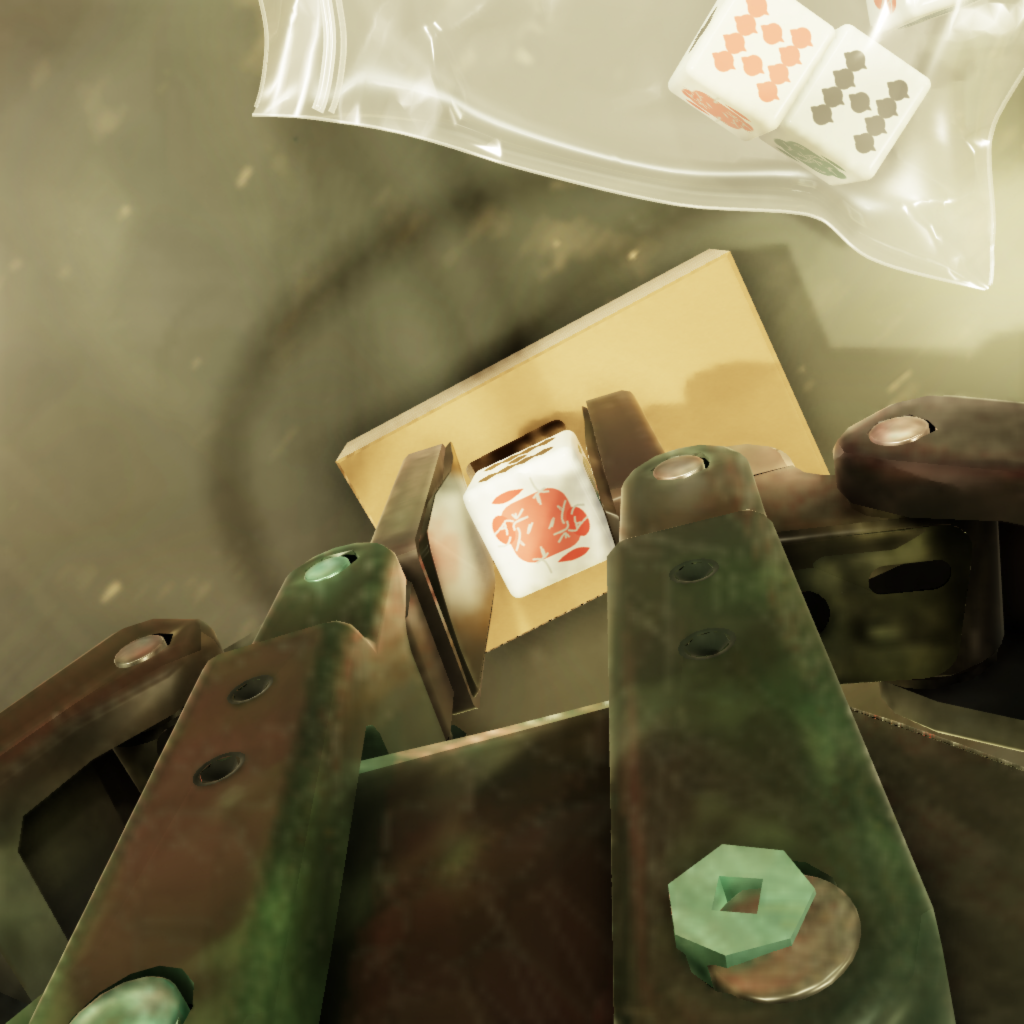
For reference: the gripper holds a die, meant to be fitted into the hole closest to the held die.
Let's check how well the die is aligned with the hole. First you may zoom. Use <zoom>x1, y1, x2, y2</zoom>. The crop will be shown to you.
<zoom>400, 340, 670, 610</zoom>
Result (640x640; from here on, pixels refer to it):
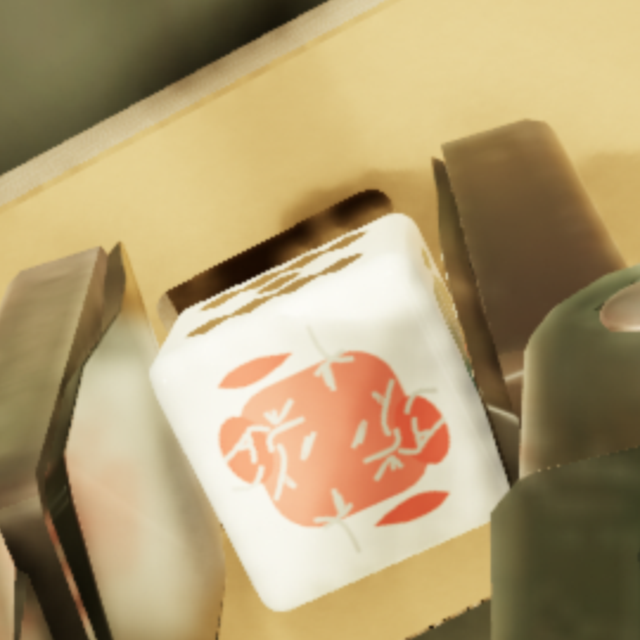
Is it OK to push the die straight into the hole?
No. Tilt the die's rear end 5° right and 3° down in the image, pivoting on its leading end. Shift the die 0.5 mm left and 2.5 mm down in the image. Then slide it straight in.
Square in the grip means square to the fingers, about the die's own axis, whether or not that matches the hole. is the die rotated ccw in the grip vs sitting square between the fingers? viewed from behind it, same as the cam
yes
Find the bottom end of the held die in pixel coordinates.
(345, 375)
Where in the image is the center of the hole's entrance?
(324, 352)
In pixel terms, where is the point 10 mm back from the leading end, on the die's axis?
(341, 414)
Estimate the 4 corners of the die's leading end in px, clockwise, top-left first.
(170, 314), (405, 200), (520, 436), (288, 543)
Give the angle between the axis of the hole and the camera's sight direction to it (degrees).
15
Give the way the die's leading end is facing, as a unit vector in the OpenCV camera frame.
[0.06, -0.23, 0.97]
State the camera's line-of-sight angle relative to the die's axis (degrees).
13
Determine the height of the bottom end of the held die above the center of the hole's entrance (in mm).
15.0
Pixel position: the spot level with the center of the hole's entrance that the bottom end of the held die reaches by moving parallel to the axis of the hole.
(332, 315)
